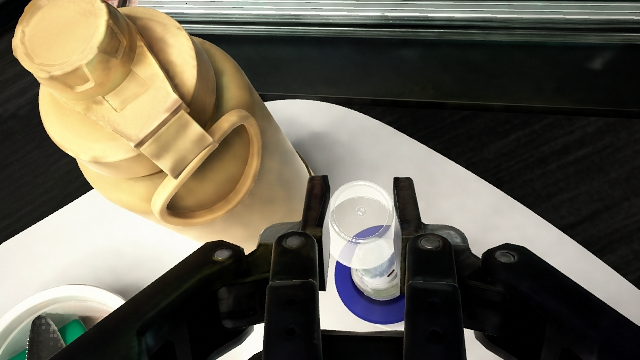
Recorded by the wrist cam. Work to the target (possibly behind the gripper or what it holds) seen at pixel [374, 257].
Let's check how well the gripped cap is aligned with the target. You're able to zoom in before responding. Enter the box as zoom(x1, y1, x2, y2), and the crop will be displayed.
zoom(290, 160, 410, 280)
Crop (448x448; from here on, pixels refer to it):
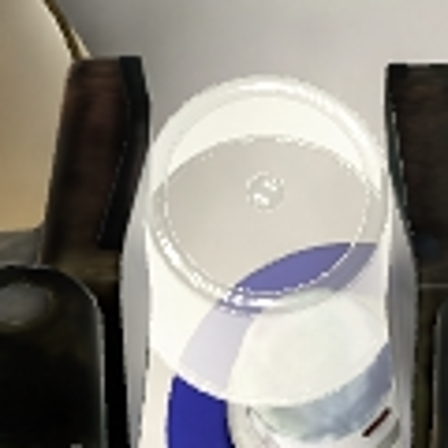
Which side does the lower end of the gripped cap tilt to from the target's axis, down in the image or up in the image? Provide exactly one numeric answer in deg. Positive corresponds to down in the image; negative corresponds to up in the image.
0
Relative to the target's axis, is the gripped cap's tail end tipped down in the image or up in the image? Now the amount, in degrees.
0°
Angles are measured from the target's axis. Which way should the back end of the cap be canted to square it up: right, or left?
It should be canted left.
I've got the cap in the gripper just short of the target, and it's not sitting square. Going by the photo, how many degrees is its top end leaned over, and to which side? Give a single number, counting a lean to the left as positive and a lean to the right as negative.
-6°
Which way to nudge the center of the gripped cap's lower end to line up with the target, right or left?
Right
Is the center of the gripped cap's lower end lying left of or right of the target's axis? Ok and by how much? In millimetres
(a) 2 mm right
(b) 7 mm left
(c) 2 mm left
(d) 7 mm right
c
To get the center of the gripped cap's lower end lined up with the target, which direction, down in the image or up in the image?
Down
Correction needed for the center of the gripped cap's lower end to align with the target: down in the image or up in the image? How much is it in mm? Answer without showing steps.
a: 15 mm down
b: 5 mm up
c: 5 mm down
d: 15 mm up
c
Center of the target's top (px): (316, 364)
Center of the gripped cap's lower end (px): (266, 268)
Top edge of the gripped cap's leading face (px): (263, 134)
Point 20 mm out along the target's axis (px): (299, 335)
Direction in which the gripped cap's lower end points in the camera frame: [0.08, 0.29, 0.96]
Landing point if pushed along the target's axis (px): (294, 320)
